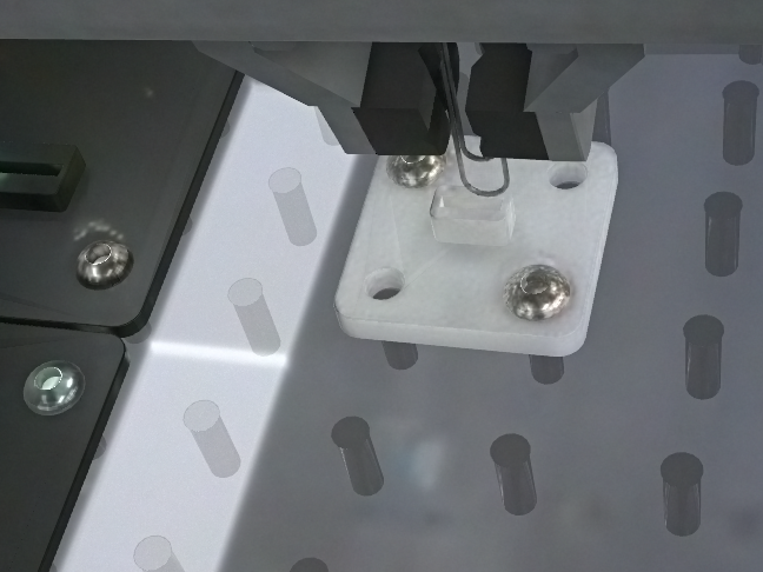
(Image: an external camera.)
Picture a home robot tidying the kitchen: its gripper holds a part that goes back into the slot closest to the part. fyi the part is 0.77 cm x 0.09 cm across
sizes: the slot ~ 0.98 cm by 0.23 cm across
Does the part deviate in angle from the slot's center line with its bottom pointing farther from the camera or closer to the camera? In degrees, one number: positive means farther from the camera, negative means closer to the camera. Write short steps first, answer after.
If it were straight, the part would be seen about 42° from end-on
It's seen about 44° from end-on
Its upper end leans 44 - 42 = 2° farther from the camera, so its bottom points closer to the camera
Answer: -2
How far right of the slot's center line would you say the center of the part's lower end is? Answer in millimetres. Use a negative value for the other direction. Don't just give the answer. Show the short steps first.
Bottom at (488, 196), slot at (470, 202)
Gap along the axis ≈ 2.5 mm
Pushed straight in, it lands at (489, 206)
Its miss has a component of 18.5 px right
Scale that way ≈ 6.42 px/mm
Offset = 18.5 / 6.42 = 2.9 mm
Answer: 2.9
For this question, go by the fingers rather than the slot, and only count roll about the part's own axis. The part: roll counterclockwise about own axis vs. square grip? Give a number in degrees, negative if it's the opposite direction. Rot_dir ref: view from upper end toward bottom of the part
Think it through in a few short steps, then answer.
Across its bottom, its midline runs from (469, 195) to (506, 196)
Square in the fingers, that would run from (469, 195) to (506, 196)
So it's rolled about 0°
Answer: 0
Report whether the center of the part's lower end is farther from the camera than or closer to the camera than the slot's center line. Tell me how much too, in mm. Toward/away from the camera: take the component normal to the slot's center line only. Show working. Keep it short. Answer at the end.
Bottom at (488, 196), slot at (470, 202)
Gap along the axis ≈ 2.5 mm
Pushed straight in, it lands at (489, 206)
Its miss has a component of 8.1 px closer to the camera
Scale that way ≈ 4.76 px/mm
Offset = 8.1 / 4.76 = 1.7 mm
Answer: 1.7 mm closer
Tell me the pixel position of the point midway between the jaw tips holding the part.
(476, 117)
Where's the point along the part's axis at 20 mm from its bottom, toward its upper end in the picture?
(471, 100)
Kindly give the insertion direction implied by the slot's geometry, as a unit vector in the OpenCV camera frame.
[0.21, 0.55, 0.81]
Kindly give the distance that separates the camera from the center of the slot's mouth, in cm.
23.5 cm
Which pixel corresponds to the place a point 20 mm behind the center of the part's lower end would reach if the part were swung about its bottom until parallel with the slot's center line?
(472, 103)
